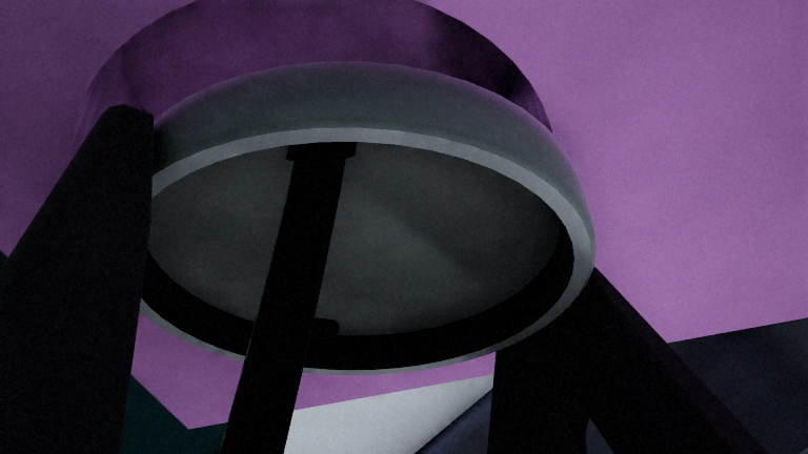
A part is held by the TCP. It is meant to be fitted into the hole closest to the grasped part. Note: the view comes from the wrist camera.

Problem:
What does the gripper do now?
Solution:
Tilt the part's rear end 8.5 degrees toward the camera, pivoting on its leading end. Shift the part 3.6 mm left and 3.4 mm away from the camera. Then push it straight in.
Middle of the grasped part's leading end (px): (354, 210)
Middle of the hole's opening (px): (321, 194)
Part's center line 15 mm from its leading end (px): (351, 337)
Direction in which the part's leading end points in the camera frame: [-0.02, -0.83, 0.56]
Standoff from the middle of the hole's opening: 5.6 mm
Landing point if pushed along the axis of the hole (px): (353, 174)
